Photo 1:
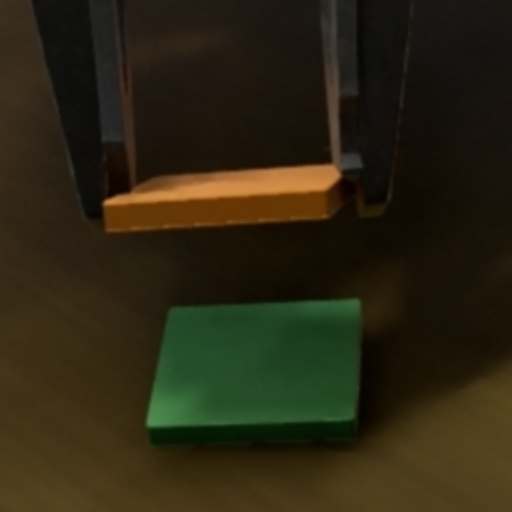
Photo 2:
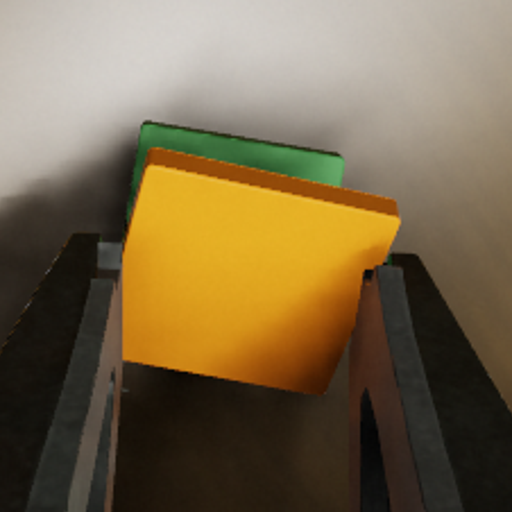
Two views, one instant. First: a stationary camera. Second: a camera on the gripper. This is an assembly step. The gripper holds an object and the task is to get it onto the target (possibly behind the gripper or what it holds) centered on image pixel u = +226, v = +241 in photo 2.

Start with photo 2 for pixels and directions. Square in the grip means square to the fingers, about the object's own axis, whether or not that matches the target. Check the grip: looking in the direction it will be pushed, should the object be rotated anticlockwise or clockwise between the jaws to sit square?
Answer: It should be rotated anticlockwise between the jaws.

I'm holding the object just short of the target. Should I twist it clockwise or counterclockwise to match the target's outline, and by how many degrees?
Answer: Counterclockwise, 4 degrees.

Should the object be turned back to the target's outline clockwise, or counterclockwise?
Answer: counterclockwise

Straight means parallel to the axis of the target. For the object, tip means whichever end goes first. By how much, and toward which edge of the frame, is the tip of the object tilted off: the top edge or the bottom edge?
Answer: 24° toward the top edge

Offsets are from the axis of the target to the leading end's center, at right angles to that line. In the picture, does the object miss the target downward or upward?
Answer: It misses upward in the picture.

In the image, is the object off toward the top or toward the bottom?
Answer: Top

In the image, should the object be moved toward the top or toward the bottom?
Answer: Bottom

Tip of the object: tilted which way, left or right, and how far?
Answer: 3° to the right

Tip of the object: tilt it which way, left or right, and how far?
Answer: 3° to the left
